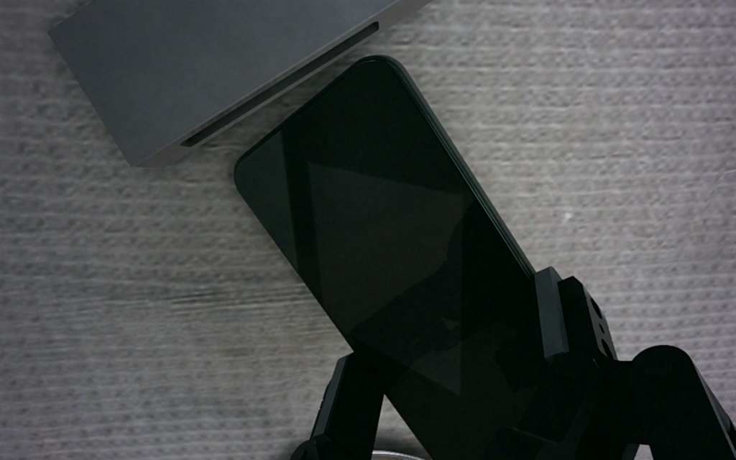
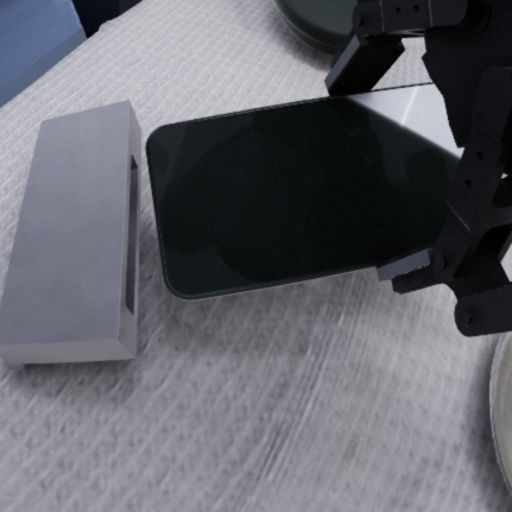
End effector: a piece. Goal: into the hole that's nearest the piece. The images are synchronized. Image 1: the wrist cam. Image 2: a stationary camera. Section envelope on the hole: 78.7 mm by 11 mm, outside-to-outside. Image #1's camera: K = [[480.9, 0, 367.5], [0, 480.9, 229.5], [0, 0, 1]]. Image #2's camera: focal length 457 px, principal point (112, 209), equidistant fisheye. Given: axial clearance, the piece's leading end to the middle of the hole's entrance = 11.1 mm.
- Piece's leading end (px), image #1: (296, 111)
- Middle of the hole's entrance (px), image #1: (279, 87)
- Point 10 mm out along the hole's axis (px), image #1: (294, 112)
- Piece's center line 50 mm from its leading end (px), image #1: (381, 233)
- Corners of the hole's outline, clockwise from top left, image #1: (177, 145), (378, 19), (379, 29), (190, 147)
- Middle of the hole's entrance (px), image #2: (132, 226)
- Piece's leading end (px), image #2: (155, 213)
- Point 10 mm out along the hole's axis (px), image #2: (155, 222)
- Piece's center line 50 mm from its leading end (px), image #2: (274, 192)
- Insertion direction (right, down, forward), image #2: [-0.94, 0.16, 0.29]
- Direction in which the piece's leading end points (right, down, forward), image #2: [-0.97, 0.17, 0.18]
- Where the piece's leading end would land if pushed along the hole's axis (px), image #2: (129, 217)
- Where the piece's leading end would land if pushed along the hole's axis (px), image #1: (279, 82)
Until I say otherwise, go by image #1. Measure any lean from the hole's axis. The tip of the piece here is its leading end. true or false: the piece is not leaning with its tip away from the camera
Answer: true
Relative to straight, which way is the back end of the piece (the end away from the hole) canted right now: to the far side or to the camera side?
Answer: Far side
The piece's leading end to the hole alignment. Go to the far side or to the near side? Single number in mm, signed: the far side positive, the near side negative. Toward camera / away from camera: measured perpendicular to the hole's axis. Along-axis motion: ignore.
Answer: 4.9
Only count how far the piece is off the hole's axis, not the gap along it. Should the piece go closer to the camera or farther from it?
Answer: Farther
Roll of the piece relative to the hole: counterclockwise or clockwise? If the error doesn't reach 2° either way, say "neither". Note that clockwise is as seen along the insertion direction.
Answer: Counterclockwise
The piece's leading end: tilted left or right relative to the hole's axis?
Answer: Left
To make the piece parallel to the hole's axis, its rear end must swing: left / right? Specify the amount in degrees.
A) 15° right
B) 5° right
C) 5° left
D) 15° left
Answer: C
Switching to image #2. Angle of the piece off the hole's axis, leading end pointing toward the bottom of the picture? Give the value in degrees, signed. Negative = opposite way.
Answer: 0
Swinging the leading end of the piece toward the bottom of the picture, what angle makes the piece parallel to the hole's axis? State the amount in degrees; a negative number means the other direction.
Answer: 0
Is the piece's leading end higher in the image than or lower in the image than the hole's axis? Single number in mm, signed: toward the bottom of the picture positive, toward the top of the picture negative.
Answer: -4.0
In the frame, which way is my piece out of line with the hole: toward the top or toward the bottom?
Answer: top
